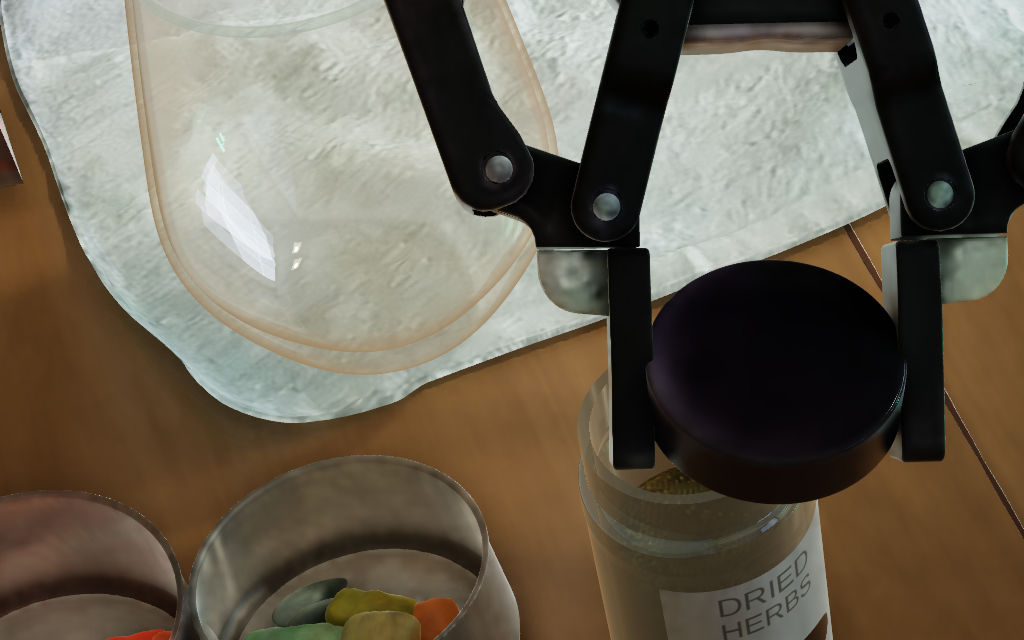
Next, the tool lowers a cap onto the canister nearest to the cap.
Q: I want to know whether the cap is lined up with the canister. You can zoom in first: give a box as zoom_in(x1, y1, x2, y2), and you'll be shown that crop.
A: zoom_in(444, 60, 1024, 640)
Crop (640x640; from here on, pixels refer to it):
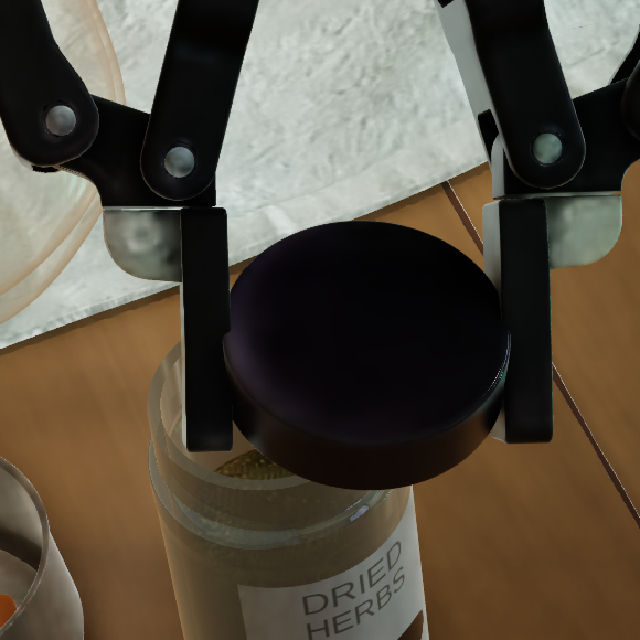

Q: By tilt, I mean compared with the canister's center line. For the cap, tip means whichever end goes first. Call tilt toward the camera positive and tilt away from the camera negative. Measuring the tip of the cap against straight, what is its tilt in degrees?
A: -5°

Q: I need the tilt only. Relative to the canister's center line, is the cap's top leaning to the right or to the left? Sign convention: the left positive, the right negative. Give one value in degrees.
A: -7

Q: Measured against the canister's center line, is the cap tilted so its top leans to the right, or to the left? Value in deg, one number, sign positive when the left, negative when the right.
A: -7

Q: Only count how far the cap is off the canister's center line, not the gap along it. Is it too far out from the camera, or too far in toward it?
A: Too far in toward the camera, 3.2 mm.

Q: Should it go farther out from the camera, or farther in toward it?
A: Farther out from the camera, 3.2 mm.
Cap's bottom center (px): x=362, y=375
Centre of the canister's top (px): x=267, y=395
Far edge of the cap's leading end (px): x=346, y=266
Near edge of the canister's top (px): x=279, y=489
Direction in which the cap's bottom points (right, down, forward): [0.02, 0.63, 0.77]
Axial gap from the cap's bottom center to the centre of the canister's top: 5.3 mm
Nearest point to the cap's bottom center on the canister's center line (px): x=264, y=373
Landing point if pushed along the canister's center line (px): x=364, y=398
